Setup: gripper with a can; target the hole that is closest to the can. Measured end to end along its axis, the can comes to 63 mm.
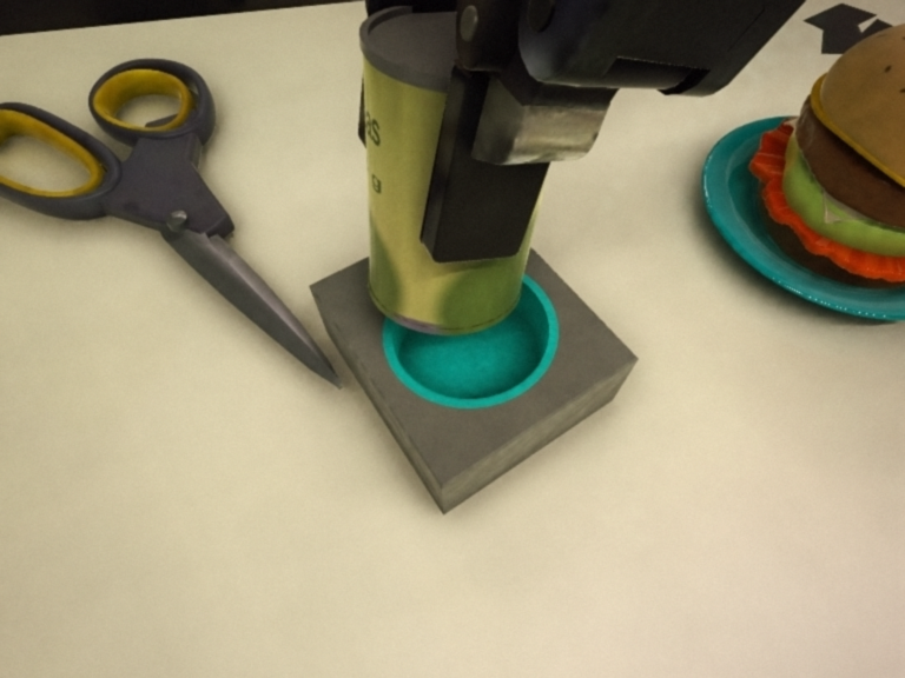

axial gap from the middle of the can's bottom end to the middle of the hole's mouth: 5.4 mm
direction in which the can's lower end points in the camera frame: [-0.08, 0.68, 0.73]
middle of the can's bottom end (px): [445, 280]
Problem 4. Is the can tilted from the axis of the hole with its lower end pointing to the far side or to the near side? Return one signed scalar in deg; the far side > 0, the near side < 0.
-13
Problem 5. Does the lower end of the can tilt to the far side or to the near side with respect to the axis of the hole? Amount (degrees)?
13° to the near side
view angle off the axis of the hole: 32°
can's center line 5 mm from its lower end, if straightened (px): [445, 269]
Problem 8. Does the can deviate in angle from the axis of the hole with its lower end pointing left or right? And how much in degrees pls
5° left
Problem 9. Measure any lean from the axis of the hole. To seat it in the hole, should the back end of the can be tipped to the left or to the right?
left
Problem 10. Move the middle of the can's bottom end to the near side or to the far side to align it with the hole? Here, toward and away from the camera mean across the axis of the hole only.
near side
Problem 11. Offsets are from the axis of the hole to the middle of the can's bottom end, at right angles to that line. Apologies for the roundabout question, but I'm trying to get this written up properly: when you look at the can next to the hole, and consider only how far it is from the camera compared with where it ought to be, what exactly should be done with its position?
Move it closer to the camera
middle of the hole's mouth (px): [470, 327]
